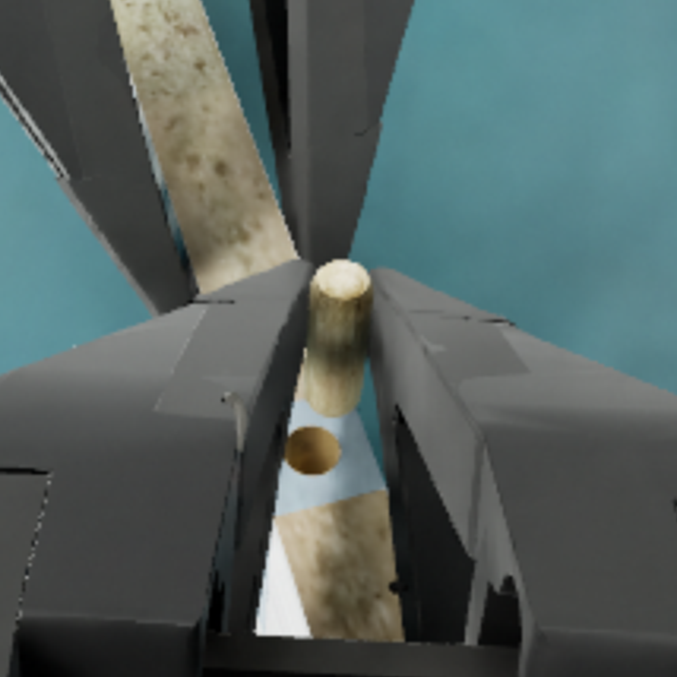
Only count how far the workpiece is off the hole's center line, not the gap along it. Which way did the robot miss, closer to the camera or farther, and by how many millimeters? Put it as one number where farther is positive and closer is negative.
+5 mm
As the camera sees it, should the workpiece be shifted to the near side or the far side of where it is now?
the near side
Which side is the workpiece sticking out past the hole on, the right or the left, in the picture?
right
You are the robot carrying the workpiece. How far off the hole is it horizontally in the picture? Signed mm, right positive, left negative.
+2 mm
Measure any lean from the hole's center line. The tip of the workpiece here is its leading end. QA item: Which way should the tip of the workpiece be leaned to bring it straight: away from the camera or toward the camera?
The tip should be leaned 4° away from the camera.
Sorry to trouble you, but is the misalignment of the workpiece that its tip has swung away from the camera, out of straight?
No
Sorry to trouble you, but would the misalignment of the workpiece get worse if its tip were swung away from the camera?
No
